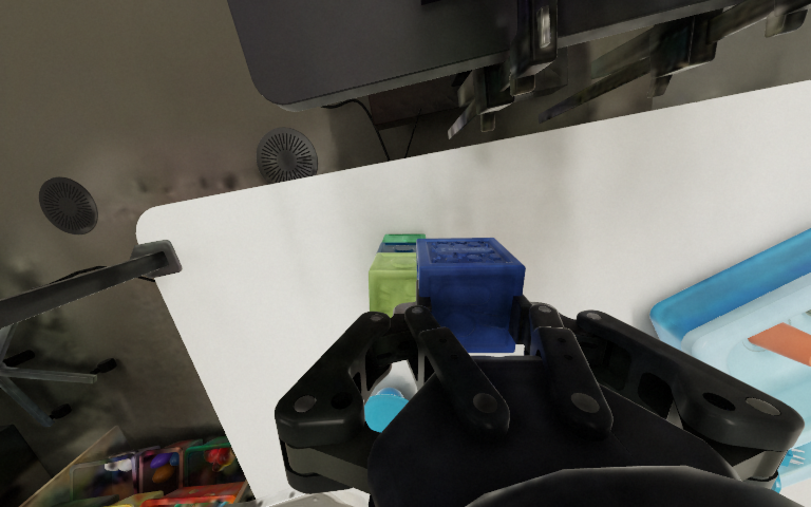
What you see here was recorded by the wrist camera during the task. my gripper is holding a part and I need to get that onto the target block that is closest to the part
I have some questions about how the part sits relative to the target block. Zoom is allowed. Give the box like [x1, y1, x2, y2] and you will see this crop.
[260, 70, 600, 410]
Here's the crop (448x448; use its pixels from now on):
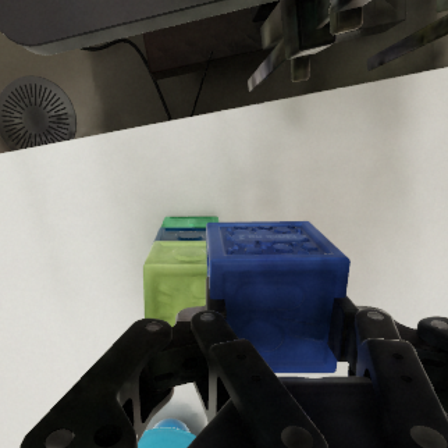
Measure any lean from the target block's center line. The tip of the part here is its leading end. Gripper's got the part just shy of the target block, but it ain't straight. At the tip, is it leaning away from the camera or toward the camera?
Toward
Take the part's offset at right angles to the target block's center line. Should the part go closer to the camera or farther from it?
Farther
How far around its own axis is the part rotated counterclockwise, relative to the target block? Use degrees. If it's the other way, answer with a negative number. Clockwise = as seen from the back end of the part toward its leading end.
1
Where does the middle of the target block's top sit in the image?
(188, 307)
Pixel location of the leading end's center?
(256, 267)
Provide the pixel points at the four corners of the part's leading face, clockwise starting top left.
(206, 221), (310, 220), (301, 310), (206, 310)
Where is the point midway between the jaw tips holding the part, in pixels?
(264, 291)
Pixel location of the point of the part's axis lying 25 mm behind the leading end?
(264, 288)
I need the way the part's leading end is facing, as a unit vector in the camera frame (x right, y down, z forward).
[0.02, -0.33, 0.94]
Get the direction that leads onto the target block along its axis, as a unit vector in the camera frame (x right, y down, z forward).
[0.02, -0.27, 0.96]
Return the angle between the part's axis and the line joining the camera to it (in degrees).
25
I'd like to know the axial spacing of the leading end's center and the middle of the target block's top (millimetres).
11
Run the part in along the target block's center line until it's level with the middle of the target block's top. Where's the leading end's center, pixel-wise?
(253, 261)
